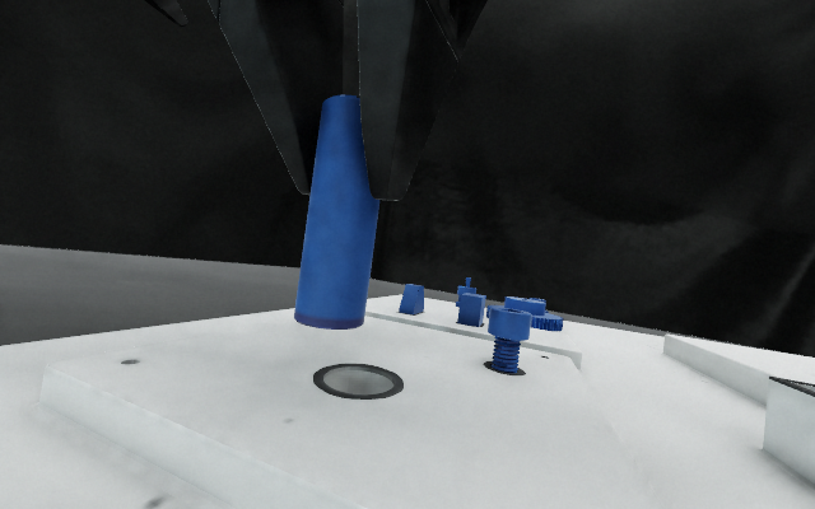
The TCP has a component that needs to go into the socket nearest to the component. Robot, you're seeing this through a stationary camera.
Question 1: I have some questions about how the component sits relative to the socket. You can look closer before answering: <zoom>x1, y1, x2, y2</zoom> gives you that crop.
<zoom>70, 29, 550, 509</zoom>
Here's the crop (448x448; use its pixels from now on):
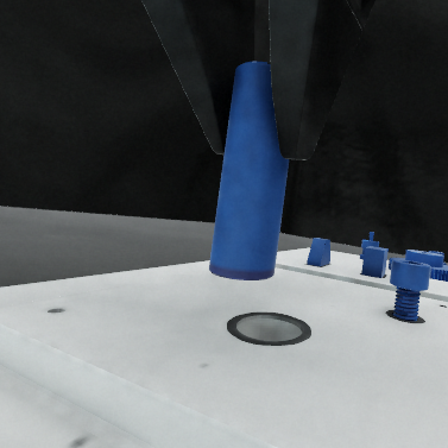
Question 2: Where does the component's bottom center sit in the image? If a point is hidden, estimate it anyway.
(242, 272)
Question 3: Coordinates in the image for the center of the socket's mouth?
(270, 326)
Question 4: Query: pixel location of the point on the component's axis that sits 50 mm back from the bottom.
(268, 77)
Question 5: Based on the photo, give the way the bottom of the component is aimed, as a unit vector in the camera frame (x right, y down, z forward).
[-0.13, 0.99, -0.02]
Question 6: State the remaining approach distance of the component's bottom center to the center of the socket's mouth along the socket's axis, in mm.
13 mm
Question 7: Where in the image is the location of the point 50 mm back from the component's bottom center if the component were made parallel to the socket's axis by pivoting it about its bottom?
(268, 78)
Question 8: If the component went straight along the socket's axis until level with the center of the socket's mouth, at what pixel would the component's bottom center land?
(234, 326)
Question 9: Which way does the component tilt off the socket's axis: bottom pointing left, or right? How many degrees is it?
Left, 0.1°
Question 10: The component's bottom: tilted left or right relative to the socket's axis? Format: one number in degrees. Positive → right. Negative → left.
-0.1
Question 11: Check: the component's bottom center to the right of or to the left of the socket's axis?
Left
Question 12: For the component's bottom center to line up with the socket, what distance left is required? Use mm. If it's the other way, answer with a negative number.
-9
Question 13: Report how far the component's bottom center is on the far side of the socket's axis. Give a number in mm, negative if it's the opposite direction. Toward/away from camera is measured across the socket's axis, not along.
-1
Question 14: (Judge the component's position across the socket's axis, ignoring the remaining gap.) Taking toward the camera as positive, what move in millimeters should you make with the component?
-1 mm
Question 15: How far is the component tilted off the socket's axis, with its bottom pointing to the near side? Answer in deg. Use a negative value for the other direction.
-0.6
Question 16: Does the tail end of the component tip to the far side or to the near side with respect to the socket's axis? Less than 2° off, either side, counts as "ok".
ok
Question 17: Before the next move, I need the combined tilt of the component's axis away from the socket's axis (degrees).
0.6°
